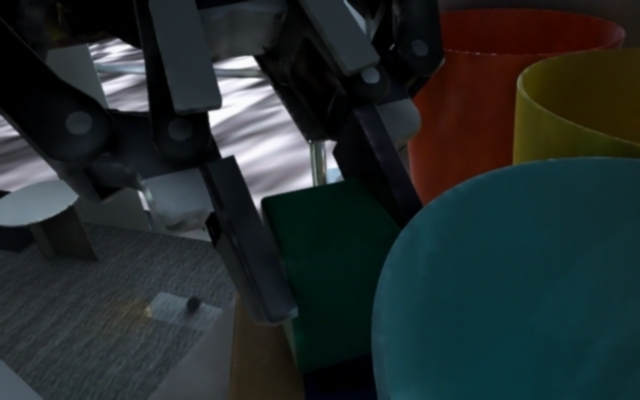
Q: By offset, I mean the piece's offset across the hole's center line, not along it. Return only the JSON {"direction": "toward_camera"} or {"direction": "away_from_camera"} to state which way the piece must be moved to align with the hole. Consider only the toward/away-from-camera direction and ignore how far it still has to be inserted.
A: {"direction": "toward_camera"}
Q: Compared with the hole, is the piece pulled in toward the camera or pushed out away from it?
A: Pushed out
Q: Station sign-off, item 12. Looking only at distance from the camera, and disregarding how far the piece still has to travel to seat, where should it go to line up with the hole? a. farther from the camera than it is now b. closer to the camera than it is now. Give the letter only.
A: b
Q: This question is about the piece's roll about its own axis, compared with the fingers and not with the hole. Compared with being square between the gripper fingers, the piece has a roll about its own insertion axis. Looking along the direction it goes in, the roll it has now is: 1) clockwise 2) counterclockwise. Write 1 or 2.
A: 1
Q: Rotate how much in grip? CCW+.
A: +10°
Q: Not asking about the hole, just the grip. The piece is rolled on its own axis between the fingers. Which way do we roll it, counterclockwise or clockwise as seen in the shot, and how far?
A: Counterclockwise, 10°
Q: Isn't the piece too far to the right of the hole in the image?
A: No
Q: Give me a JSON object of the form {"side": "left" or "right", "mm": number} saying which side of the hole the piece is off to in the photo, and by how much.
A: {"side": "left", "mm": 8}
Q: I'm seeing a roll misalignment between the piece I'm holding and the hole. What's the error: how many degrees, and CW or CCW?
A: 12° CCW
